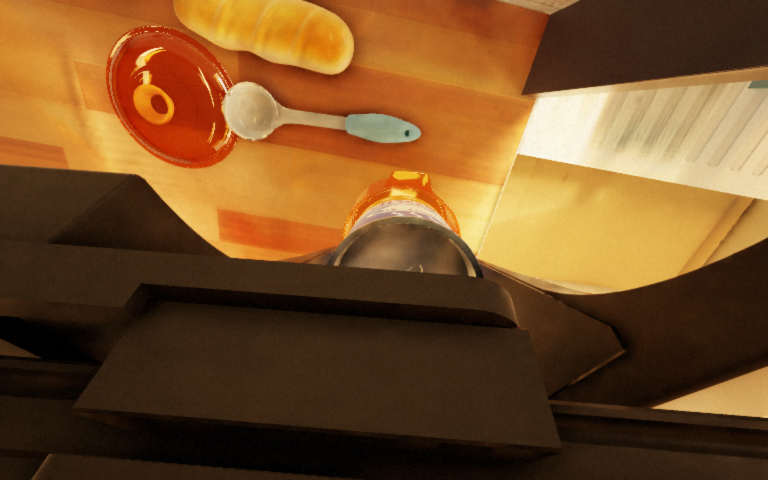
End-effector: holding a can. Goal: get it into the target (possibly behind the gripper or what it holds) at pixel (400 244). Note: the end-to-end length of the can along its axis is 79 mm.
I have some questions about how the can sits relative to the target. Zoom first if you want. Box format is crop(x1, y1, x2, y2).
crop(320, 140, 540, 360)
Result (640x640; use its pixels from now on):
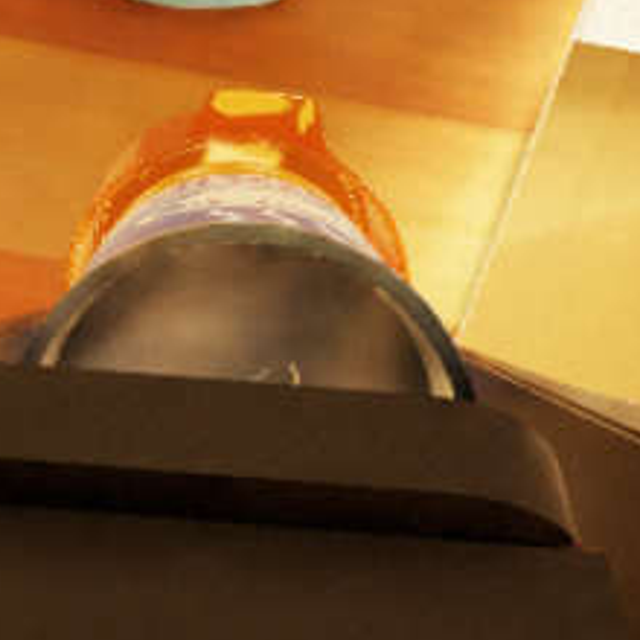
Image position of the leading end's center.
(232, 301)
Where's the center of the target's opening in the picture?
(235, 304)
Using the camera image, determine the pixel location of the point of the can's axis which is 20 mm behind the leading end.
(233, 328)
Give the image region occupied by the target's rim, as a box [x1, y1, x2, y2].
[71, 145, 401, 437]
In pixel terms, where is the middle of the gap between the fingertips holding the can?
(233, 344)
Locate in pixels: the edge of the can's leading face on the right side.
(374, 289)
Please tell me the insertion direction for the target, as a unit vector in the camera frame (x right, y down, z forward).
[0.01, -0.45, 0.89]
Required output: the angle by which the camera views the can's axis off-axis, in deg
16
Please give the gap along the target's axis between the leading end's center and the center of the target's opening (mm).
8.9
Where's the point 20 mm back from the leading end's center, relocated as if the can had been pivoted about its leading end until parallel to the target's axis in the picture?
(236, 345)
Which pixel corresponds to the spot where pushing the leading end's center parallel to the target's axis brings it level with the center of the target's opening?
(231, 284)
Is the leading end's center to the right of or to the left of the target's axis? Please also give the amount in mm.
0.6 mm left
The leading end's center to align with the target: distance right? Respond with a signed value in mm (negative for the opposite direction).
0.6
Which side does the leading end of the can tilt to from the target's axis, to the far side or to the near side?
far side
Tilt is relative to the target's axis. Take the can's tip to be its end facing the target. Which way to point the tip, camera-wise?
Toward the camera.
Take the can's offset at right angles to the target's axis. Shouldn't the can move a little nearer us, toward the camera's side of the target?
No
